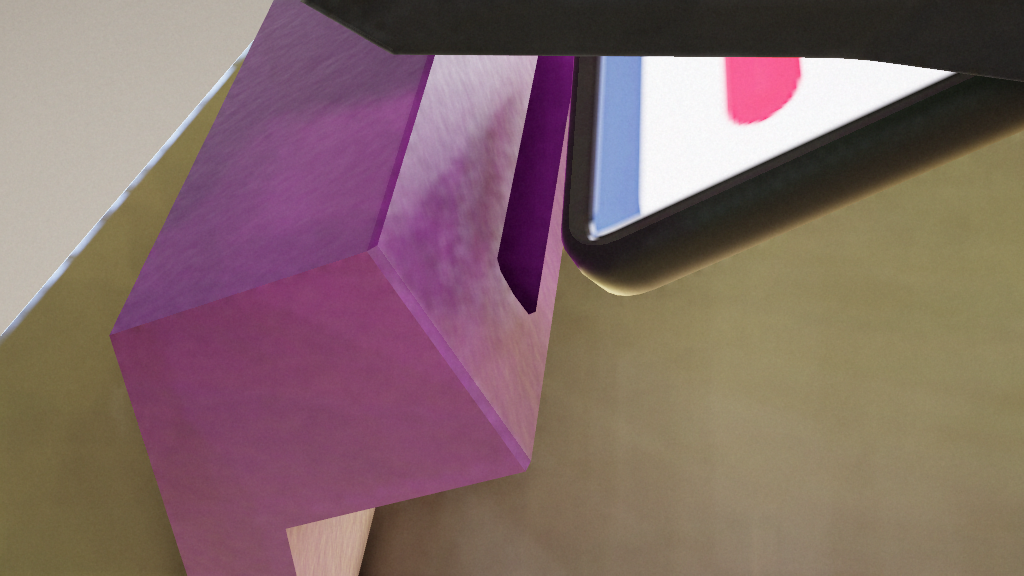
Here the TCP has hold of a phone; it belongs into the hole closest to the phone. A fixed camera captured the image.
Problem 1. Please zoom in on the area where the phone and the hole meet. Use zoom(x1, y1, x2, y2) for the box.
zoom(240, 0, 790, 550)
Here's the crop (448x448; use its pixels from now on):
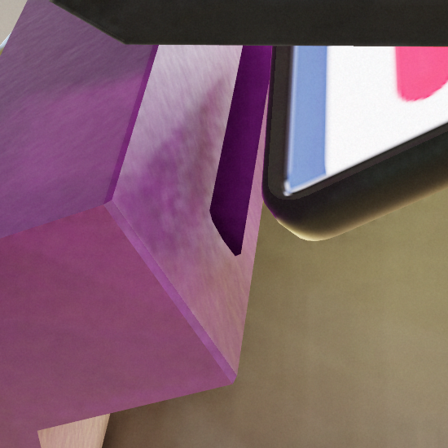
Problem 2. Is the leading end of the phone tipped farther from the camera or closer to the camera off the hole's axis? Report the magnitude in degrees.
6 deg farther
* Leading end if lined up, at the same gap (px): x=278, y=73
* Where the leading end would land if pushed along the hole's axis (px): x=253, y=82
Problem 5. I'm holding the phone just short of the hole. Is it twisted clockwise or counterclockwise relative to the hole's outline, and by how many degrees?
Counterclockwise, 6 degrees.
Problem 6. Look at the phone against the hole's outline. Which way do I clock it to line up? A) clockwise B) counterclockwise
A
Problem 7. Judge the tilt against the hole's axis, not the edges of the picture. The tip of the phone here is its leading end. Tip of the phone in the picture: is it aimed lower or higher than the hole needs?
lower
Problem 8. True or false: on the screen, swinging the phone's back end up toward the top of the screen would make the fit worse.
True
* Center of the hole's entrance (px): x=252, y=82
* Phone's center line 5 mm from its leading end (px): x=304, y=59
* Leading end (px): x=279, y=73
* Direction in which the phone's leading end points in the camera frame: [-0.79, 0.36, 0.49]
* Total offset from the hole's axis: 0.3 mm
